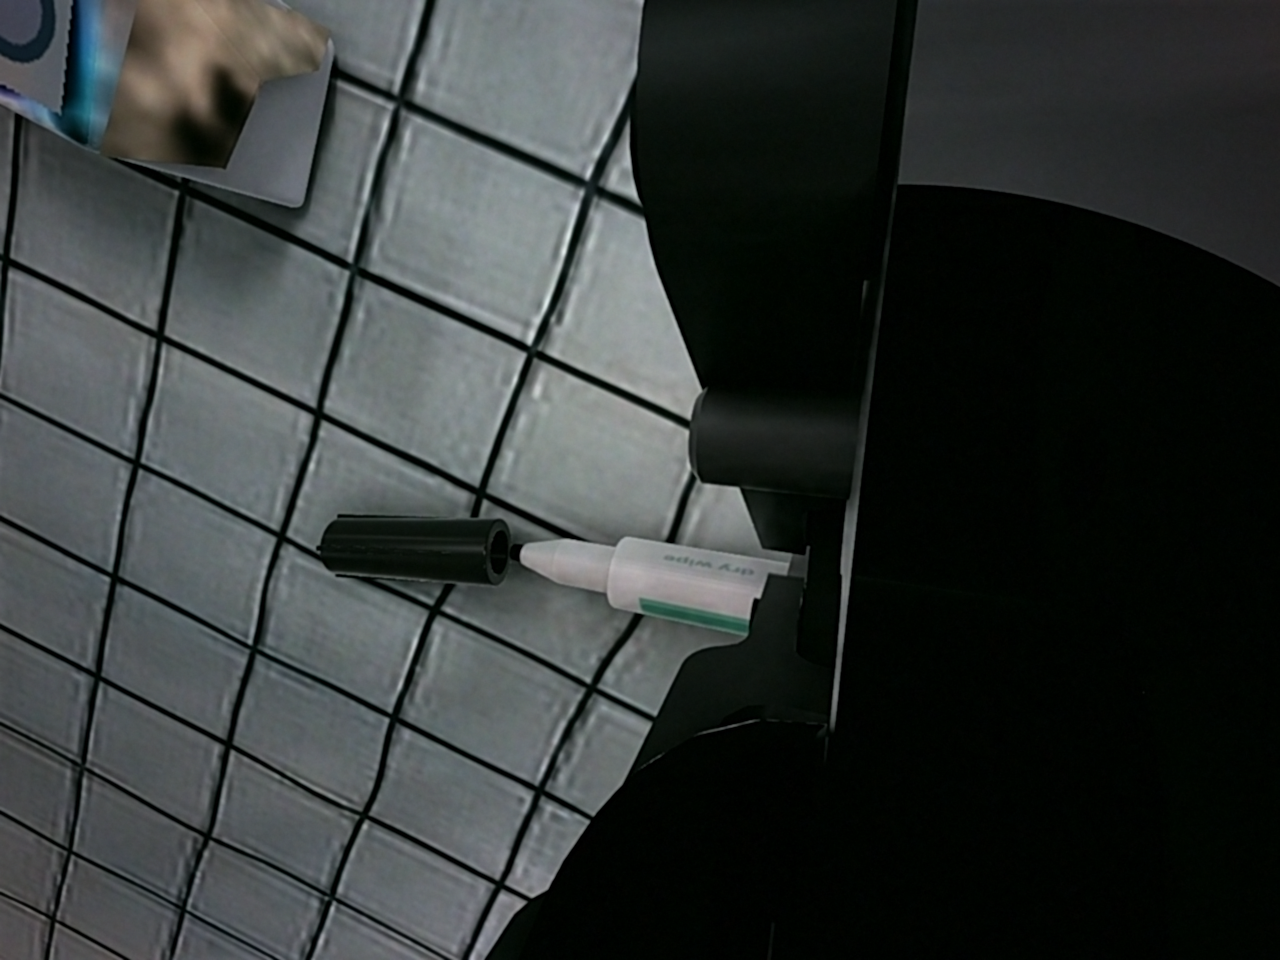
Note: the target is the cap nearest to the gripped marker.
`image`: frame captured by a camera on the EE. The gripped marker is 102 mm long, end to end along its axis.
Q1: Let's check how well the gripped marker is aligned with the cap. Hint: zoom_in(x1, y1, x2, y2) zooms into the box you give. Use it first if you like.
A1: zoom_in(460, 440, 630, 610)
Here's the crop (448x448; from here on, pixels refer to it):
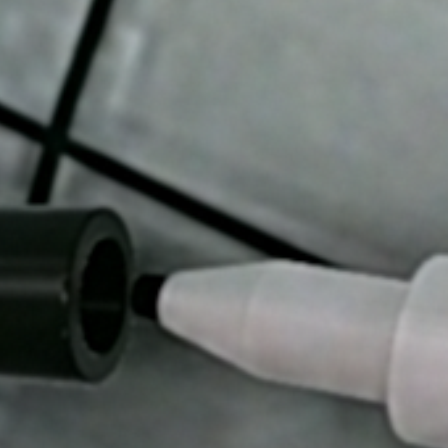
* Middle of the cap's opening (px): [104, 295]
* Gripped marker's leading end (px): [142, 294]
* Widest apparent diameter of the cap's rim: 116 px
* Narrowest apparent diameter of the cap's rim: 45 px
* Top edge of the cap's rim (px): [108, 237]
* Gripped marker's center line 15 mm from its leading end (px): [292, 322]
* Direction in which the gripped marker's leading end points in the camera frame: [-0.93, -0.12, 0.36]
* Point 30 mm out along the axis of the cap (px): [436, 309]
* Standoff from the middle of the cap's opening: 3.6 mm
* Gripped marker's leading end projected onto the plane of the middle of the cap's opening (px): [103, 292]
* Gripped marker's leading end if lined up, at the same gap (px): [142, 297]

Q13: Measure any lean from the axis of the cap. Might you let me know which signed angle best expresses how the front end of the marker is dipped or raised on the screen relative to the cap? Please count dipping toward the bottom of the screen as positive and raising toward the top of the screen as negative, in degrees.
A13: -7°

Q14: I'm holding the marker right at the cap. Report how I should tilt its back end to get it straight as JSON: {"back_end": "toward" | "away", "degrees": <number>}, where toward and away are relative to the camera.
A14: {"back_end": "away", "degrees": 11}

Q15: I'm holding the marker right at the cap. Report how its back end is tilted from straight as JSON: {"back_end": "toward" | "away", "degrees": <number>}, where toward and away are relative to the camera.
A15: {"back_end": "toward", "degrees": 11}

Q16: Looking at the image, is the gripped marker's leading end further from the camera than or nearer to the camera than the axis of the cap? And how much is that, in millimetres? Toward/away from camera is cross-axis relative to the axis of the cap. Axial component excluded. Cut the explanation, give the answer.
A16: 0.1 mm nearer
